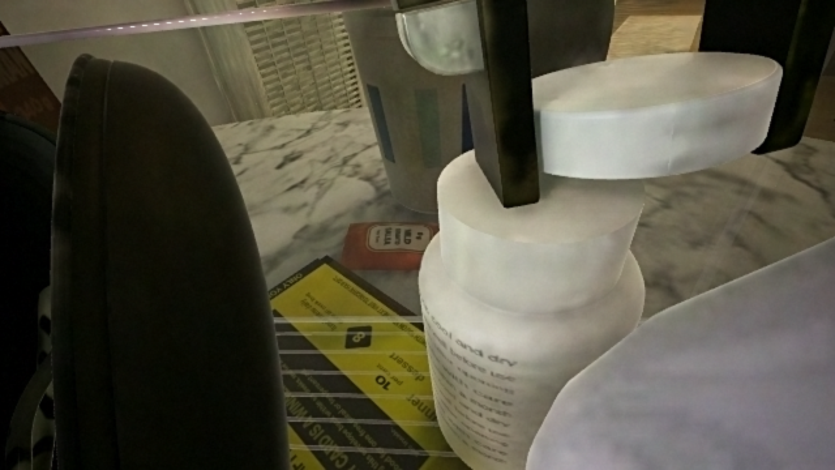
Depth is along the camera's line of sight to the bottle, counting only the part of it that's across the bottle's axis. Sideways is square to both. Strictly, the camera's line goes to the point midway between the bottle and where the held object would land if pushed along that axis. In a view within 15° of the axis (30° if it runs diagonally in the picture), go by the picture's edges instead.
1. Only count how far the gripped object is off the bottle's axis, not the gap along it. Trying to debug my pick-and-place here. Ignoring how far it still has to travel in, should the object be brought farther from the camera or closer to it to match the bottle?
Closer
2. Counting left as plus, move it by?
15.0 mm
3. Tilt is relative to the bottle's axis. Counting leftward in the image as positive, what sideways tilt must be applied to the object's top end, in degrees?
-8.4°
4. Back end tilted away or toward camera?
away
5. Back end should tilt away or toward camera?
toward
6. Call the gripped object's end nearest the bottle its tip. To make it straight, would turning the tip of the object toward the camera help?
No
